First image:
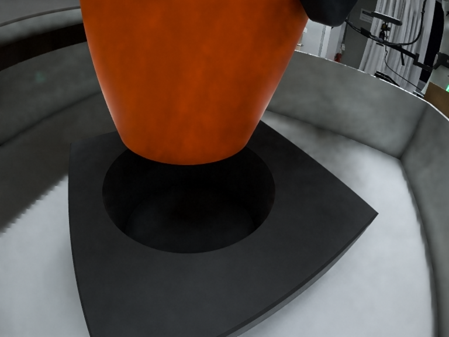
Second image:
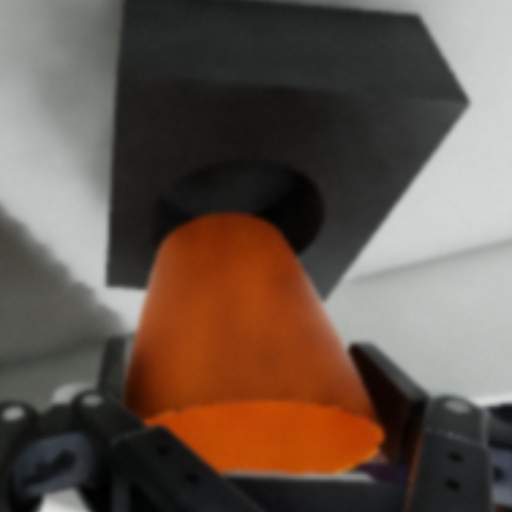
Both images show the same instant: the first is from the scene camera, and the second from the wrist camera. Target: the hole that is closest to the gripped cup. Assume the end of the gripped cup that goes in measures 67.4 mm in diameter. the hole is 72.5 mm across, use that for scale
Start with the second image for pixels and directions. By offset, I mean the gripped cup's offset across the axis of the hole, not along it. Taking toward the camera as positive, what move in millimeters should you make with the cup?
-4 mm
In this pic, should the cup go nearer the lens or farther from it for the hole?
Farther
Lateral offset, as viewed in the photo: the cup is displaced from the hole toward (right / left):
Left
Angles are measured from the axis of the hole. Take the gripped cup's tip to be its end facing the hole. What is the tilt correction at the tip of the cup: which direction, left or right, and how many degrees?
Right, 2°
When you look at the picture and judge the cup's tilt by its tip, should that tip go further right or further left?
The tip should go further right.
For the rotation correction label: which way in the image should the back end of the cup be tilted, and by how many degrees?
Left, 2°
